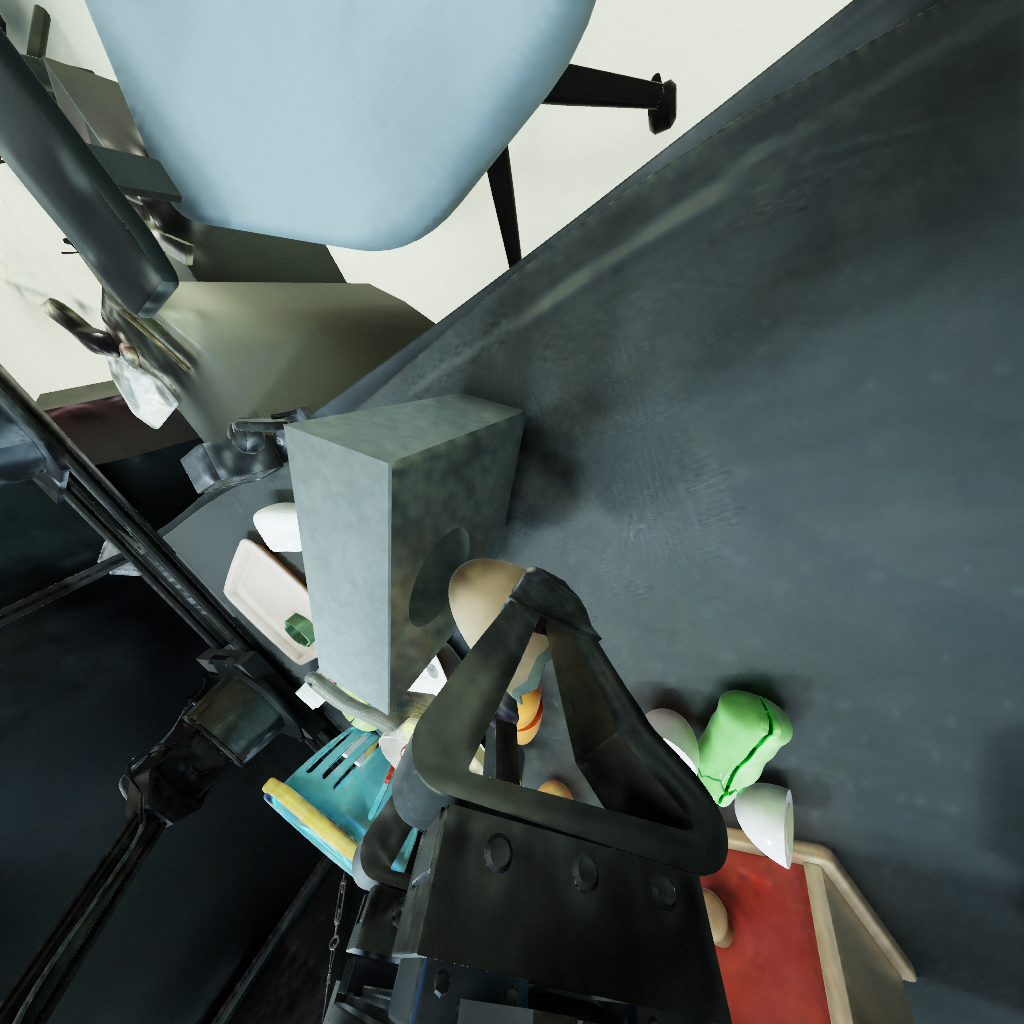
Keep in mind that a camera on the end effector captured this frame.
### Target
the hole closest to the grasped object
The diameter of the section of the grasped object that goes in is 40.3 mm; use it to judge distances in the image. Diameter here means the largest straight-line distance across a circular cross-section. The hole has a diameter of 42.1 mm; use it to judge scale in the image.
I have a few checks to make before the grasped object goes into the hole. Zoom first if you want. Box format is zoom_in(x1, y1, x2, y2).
zoom_in(310, 480, 600, 770)
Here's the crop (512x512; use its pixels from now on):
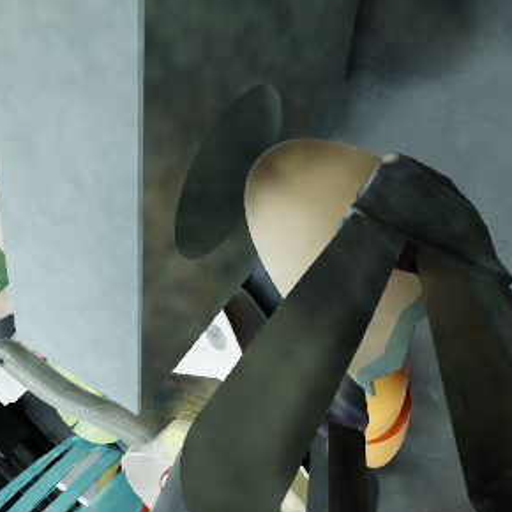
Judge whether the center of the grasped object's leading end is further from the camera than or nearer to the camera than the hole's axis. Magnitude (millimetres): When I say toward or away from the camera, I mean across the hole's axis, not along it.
5.6 mm further
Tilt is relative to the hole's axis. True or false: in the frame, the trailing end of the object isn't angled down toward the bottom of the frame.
False
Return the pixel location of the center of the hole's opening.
(234, 170)
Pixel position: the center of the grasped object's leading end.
(259, 160)
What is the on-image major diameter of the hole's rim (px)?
192
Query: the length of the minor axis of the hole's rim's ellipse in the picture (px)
72
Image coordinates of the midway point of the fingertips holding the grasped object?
(371, 228)
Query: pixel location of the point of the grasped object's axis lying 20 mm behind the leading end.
(323, 214)
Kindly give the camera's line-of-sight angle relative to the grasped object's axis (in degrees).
72.8
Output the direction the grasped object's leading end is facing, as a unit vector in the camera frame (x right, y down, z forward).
[-0.77, -0.57, 0.28]
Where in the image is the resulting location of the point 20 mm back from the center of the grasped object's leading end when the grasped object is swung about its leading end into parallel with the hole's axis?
(334, 193)
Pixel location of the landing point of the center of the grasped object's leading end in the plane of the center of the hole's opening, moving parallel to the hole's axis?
(251, 156)
